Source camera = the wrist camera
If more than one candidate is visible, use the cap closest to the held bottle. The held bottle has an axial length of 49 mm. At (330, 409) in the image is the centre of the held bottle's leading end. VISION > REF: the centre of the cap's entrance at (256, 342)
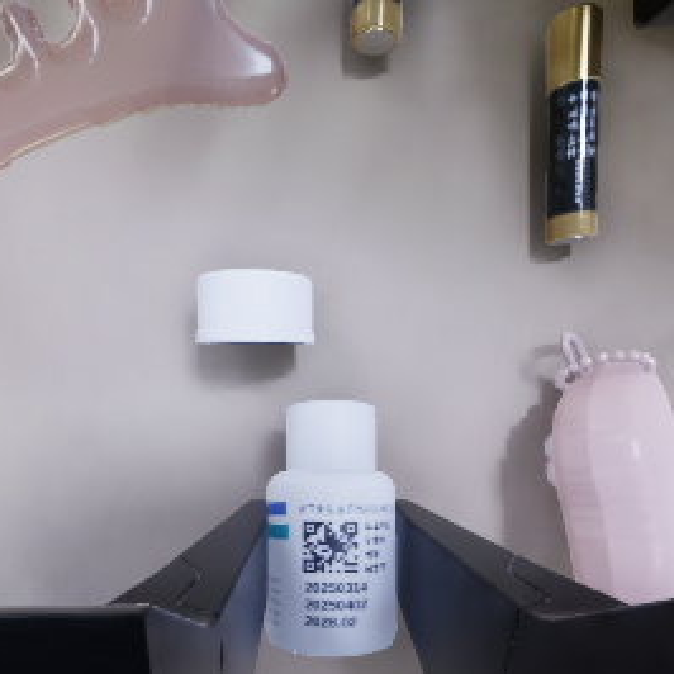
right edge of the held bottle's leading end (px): (374, 410)
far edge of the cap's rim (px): (259, 344)
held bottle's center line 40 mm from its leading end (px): (330, 599)
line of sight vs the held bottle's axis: 79°
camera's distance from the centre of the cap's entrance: 11.0 cm
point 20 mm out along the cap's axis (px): (257, 435)
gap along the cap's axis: 14 mm
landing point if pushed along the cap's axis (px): (331, 343)
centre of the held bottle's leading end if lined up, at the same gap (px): (256, 408)
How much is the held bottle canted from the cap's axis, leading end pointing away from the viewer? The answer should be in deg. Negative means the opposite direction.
17
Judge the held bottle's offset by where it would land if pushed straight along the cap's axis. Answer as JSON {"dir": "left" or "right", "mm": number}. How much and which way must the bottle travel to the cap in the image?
{"dir": "left", "mm": 16}
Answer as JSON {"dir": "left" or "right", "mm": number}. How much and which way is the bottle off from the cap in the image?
{"dir": "right", "mm": 16}
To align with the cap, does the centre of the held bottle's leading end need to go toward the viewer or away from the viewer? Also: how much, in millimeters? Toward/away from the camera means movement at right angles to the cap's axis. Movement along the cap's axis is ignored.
Hard to tell from this view: somewhere between 6 mm toward and 22 mm away. I'd look again from closer, or from another side.
